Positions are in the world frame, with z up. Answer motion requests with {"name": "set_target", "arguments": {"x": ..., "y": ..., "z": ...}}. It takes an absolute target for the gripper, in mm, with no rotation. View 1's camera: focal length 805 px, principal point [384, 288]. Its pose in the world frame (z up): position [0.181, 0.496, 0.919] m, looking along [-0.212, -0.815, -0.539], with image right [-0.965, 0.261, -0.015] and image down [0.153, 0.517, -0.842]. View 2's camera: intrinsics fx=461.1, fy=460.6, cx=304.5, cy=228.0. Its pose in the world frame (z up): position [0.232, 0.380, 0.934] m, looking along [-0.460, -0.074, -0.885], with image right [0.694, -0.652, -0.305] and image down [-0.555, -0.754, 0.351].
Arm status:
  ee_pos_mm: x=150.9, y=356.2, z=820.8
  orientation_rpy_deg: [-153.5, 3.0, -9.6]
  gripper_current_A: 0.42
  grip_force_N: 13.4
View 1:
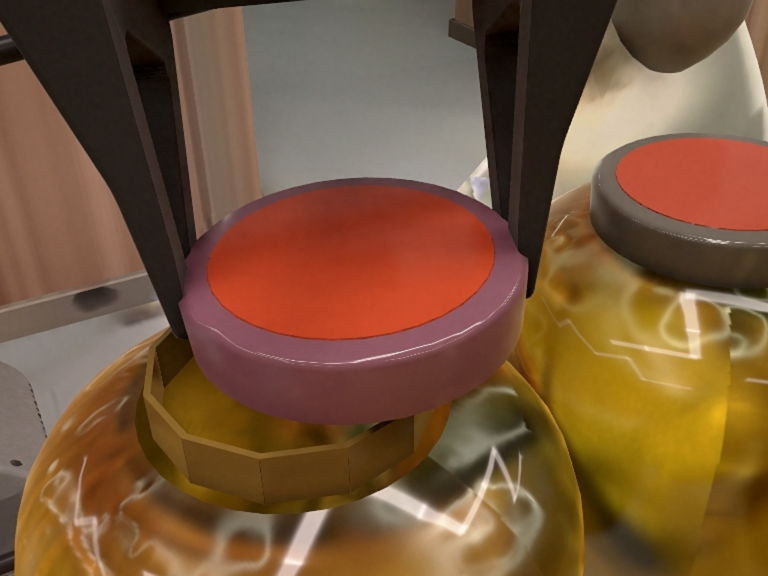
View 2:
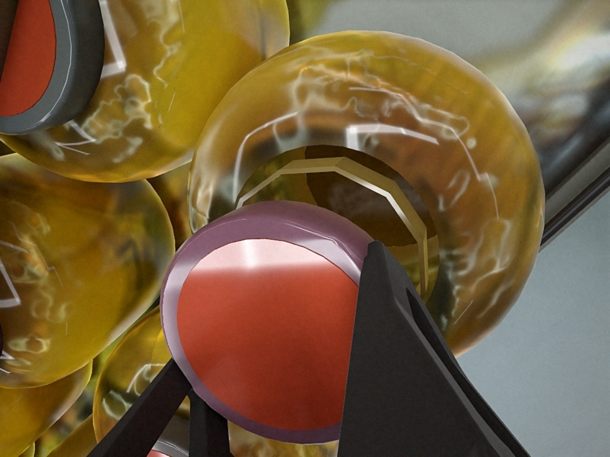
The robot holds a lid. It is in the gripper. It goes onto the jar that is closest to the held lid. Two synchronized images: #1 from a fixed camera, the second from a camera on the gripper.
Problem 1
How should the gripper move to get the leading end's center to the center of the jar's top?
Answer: {"name": "set_target", "arguments": {"x": 166.3, "y": 361.8, "z": 816.0}}

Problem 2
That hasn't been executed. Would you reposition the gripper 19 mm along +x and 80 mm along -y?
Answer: {"name": "set_target", "arguments": {"x": 169.9, "y": 276.2, "z": 820.8}}

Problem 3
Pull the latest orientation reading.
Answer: [-153.5, 3.0, -9.6]
